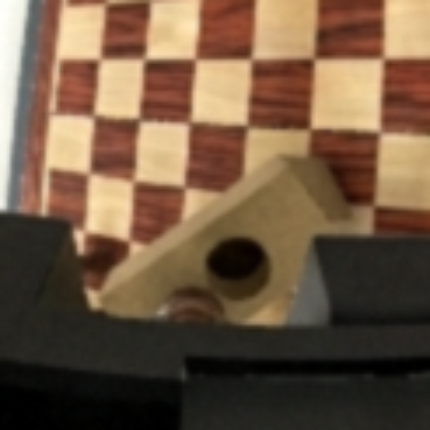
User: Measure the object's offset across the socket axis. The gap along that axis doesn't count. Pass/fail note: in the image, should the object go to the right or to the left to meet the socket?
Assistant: To the right

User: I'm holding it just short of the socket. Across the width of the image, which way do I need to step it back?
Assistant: To the right.

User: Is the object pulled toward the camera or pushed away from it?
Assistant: pushed

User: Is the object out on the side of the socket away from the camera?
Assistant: Yes

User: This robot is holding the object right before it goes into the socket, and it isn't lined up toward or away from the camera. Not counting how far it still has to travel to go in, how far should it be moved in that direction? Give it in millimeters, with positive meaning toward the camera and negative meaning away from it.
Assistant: +9.4 mm
